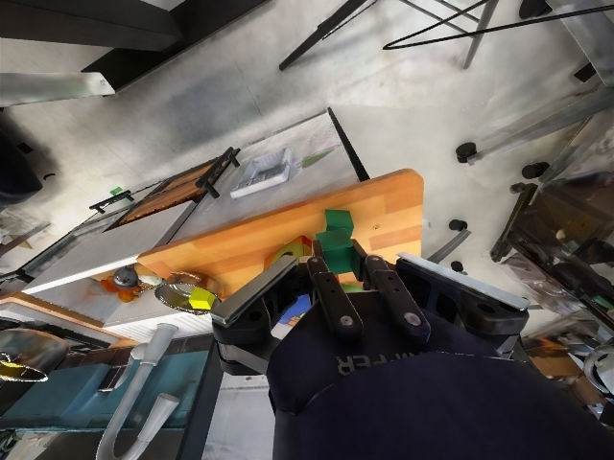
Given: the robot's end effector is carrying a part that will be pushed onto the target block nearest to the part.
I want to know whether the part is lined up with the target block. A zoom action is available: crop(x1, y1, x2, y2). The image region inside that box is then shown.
crop(290, 190, 390, 290)
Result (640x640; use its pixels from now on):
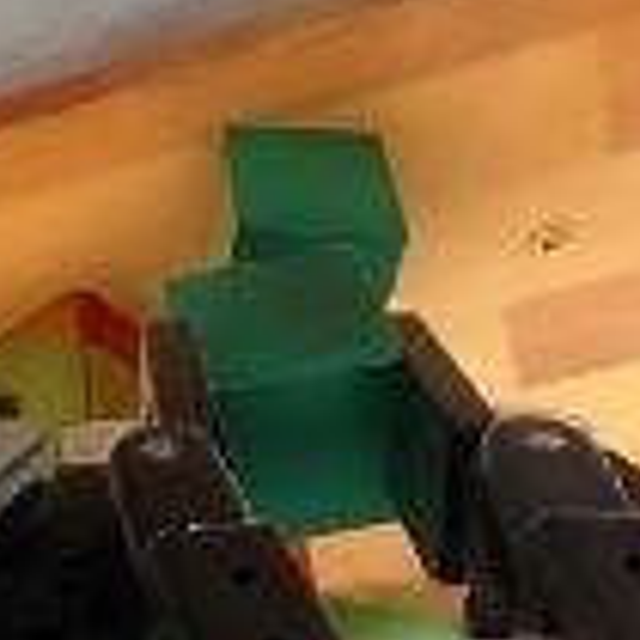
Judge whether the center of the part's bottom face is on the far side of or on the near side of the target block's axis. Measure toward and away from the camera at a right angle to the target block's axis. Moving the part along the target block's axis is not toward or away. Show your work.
Leading end at (265, 338), target block at (308, 294)
Gap along the axis ≈ 18.7 mm
Pushed straight on, it lands at (254, 258)
Its miss has a component of 44.5 px to the near side
Scale that way ≈ 4.24 px/mm
Offset = 44.5 / 4.24 = 10.5 mm
=> near side
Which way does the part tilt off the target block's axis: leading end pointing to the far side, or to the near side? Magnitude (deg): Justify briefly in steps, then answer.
If it were straight, the part would be seen about 47° from end-on
It's seen about 37° from end-on
Its rear end leans 47 - 37 = 10° to the near side, so its leading end points to the far side
=> 10° to the far side
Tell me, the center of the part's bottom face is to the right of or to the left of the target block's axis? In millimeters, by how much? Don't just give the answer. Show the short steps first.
Leading end at (265, 338), target block at (308, 294)
Gap along the axis ≈ 18.7 mm
Pushed straight on, it lands at (254, 258)
Its miss has a component of 47.4 px left
Scale that way ≈ 5.92 px/mm
Offset = 47.4 / 5.92 = 8.0 mm
=> 8.0 mm left
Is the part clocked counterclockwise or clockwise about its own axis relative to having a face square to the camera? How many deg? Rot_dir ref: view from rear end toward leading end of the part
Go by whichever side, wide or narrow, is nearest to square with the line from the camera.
10° clockwise
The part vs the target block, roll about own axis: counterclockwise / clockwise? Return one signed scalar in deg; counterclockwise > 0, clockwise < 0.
13
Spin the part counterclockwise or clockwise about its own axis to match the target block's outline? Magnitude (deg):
13° clockwise
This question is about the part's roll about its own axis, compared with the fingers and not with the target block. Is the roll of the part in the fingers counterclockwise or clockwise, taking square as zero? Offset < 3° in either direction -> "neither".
counterclockwise
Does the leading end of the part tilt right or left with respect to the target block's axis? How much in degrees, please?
6° left
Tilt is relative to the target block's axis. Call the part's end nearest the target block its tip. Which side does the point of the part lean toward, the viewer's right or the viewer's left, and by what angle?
The viewer's left, 6°
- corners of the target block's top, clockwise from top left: (235, 225), (412, 235), (373, 357), (212, 349)
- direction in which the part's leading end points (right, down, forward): [-0.08, -0.52, 0.85]
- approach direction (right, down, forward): [0.00, -0.67, 0.74]
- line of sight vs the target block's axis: 45°
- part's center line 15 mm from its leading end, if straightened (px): (275, 412)
